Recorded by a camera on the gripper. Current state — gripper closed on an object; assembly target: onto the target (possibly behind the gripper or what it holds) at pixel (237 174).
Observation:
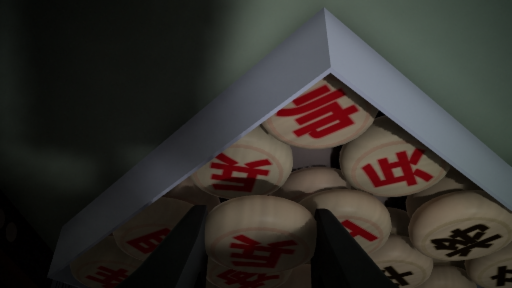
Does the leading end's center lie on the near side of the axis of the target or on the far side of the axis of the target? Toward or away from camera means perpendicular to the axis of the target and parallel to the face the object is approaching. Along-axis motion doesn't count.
far side
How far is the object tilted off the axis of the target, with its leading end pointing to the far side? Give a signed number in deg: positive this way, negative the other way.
-1
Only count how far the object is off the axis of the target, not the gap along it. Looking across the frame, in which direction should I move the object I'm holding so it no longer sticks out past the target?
To the left.
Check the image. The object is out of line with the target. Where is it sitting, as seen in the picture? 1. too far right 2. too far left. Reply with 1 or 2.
1
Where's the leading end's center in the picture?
x=260, y=221
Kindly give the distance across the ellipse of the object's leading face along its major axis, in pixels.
109
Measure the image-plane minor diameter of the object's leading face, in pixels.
56
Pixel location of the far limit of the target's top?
x=237, y=203
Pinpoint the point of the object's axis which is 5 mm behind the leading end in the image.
x=260, y=240
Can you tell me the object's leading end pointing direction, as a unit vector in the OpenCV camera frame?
[0.02, -0.78, 0.63]
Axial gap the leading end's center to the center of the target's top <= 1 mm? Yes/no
no
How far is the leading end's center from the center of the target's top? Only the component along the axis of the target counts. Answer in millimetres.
11.5 mm
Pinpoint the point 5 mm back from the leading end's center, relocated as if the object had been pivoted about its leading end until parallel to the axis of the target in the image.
x=260, y=240
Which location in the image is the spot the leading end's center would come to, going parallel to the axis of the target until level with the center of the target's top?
x=261, y=180
